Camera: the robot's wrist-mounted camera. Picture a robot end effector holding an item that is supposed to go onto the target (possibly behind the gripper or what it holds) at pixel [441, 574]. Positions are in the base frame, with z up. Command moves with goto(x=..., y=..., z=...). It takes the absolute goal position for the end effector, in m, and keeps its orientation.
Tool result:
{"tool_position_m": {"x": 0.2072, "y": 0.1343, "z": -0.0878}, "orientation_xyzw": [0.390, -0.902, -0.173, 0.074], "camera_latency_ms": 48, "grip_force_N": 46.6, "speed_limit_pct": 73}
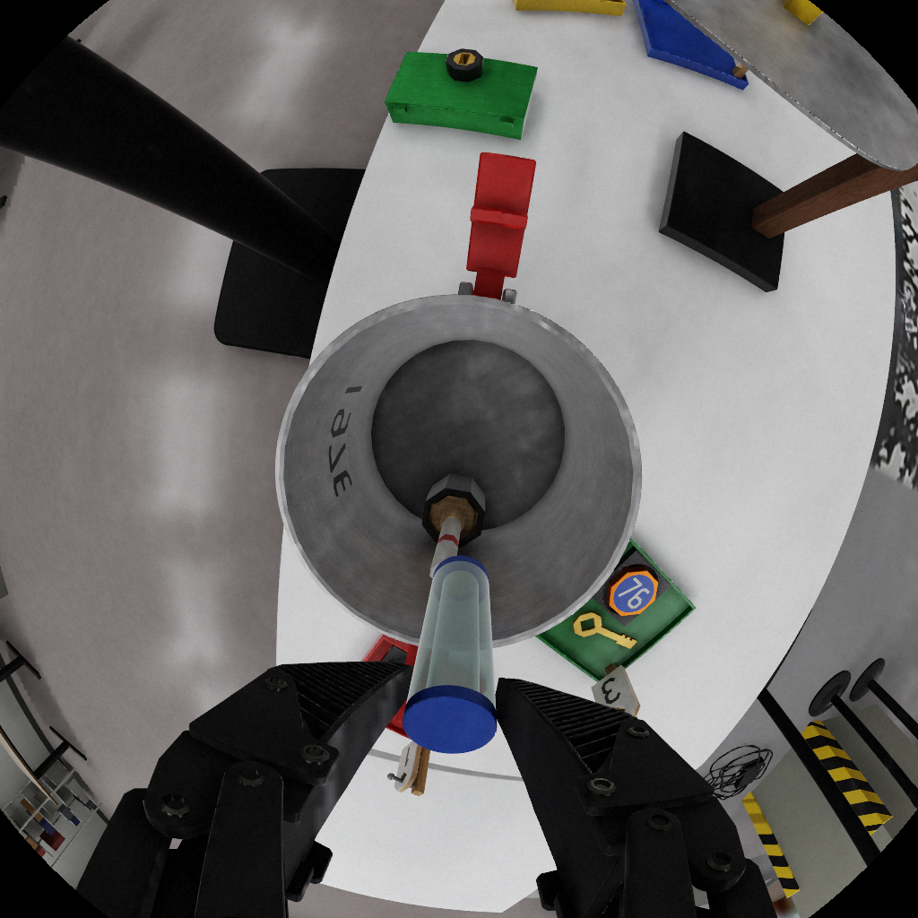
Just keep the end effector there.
goto(x=0.2072, y=0.1343, z=-0.0878)
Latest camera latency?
48 ms
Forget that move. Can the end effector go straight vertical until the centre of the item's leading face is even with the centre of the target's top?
goto(x=0.2072, y=0.1343, z=-0.0890)
